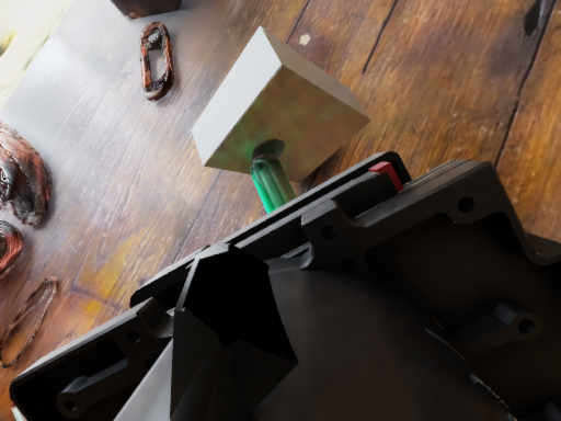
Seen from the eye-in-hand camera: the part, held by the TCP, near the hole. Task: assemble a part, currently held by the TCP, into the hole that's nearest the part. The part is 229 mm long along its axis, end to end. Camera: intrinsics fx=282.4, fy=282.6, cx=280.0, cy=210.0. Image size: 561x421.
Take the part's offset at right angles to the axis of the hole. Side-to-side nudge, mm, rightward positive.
5.8 mm

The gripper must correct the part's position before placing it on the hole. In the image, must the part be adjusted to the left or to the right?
To the right

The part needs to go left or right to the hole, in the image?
Right

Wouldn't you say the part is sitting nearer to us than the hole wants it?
Yes

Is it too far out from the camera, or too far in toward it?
Too far in toward the camera, 2.0 mm.
